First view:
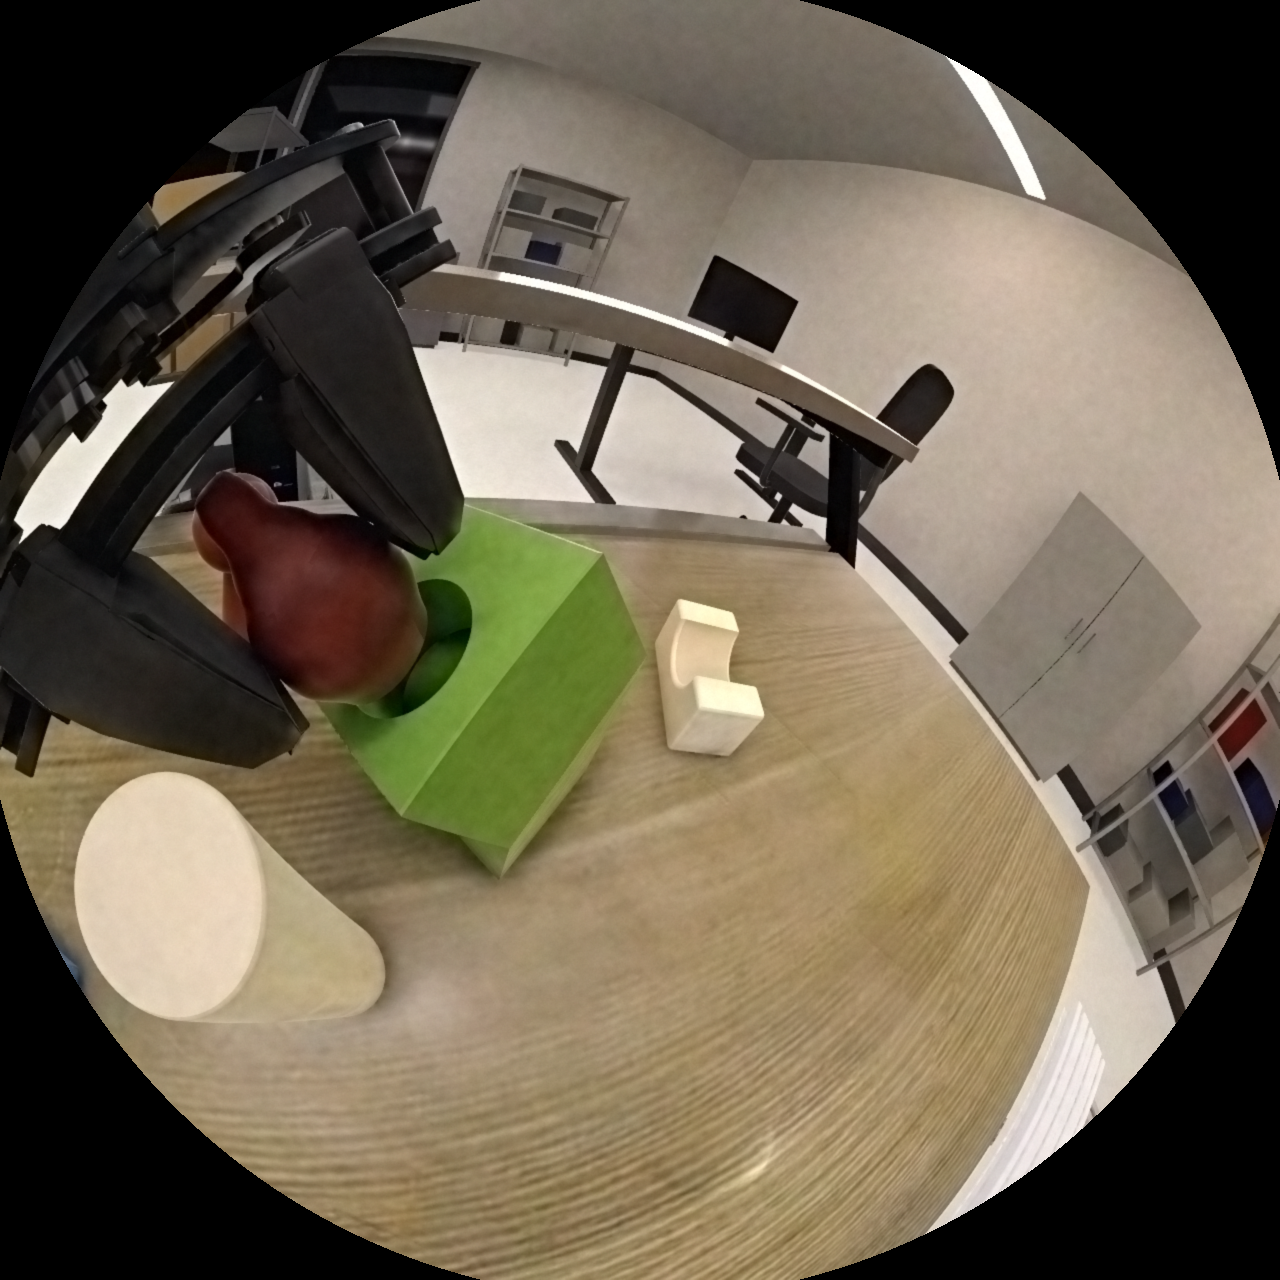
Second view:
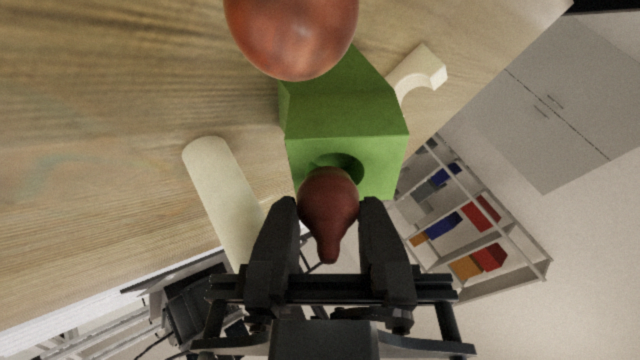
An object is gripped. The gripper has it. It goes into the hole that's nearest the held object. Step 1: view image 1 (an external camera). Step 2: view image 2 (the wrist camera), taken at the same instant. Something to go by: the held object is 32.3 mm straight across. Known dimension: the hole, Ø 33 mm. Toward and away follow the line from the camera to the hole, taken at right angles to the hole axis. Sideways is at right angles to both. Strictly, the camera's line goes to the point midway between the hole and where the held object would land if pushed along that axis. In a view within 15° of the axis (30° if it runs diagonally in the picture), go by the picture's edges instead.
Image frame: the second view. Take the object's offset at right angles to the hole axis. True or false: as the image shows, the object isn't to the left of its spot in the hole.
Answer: False
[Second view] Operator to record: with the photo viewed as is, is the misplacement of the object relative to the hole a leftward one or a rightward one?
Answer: Leftward
